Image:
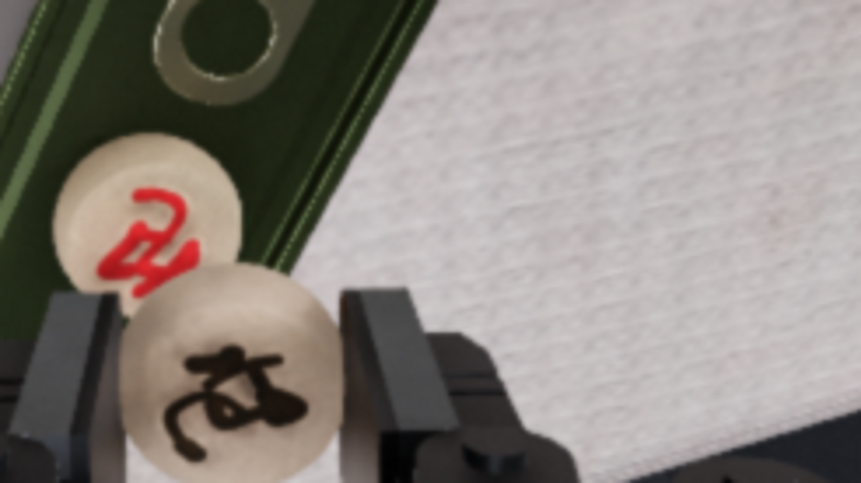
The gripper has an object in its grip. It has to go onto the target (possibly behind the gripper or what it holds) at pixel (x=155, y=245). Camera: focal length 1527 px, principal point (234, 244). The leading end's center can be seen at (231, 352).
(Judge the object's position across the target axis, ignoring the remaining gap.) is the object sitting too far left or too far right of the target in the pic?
too far right
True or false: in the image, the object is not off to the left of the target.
True
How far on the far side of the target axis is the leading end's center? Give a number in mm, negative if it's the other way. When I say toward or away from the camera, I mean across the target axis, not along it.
-6.0
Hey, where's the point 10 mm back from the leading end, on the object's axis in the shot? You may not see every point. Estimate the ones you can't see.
(232, 406)
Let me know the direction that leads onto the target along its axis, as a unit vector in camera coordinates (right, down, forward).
[-0.23, -0.50, 0.84]
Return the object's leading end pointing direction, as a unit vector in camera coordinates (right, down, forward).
[-0.02, -0.49, 0.87]
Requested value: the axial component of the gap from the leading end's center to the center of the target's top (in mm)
35.4 mm
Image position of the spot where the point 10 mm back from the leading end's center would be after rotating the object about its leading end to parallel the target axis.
(253, 406)
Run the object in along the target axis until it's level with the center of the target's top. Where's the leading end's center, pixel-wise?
(168, 197)
